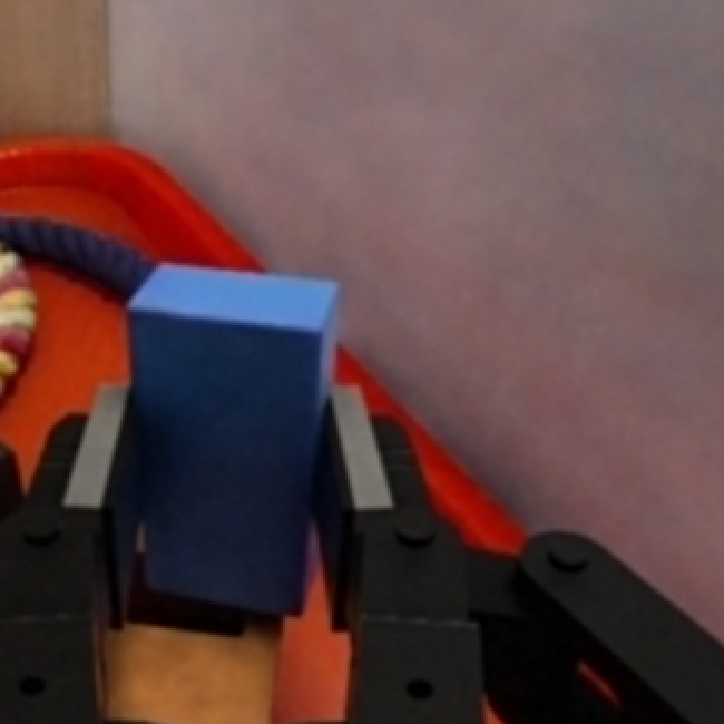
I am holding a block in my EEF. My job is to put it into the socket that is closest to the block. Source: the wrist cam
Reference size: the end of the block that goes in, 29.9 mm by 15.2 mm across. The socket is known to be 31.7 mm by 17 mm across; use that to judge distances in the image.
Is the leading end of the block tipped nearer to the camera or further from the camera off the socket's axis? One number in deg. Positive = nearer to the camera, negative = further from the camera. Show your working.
Leading end at [233, 578]
50 mm back along its center line: [232, 351]
If it were straight, that would be at [241, 379]
The difference has a component of 31.3 px further from the camera
At about 4.31 px/mm, that's 31.3 / 4.31 = 7.3 mm
Its top leans asin(7.3 / 50) = 8° that way, so its leading end points nearer to the camera
=> 8

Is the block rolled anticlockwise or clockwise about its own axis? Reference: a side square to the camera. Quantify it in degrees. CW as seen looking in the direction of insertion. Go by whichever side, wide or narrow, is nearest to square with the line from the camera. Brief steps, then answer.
Across its leading end, its midline runs from [159, 563] to [311, 592]
Square to the camera, that would run from [154, 578] to [313, 576]
So it's rolled about 16° clockwise
=> 16° clockwise

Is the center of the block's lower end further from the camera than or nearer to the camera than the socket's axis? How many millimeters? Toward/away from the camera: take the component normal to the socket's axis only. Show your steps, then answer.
Leading end at [233, 578], socket at [167, 590]
Gap along the axis ≈ 4.9 mm
Pushed straight in, it lands at [233, 593]
Its miss has a component of 2.7 px nearer to the camera
Scale that way ≈ 4.22 px/mm
Offset = 2.7 / 4.22 = 0.6 mm
=> 0.6 mm nearer

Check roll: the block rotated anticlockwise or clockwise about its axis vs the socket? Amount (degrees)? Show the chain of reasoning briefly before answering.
Across its leading end, its midline runs from [159, 563] to [311, 592]
Matched to the socket, that would run from [156, 570] to [313, 584]
So it's rolled about 8° clockwise
=> 8° clockwise

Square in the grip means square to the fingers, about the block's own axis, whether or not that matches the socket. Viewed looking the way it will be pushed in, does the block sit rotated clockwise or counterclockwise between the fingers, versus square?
clockwise

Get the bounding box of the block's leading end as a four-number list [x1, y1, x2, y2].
[145, 537, 319, 621]

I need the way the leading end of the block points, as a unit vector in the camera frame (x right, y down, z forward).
[0.03, 0.88, 0.47]

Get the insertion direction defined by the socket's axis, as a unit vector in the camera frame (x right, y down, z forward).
[0.00, 0.80, 0.60]
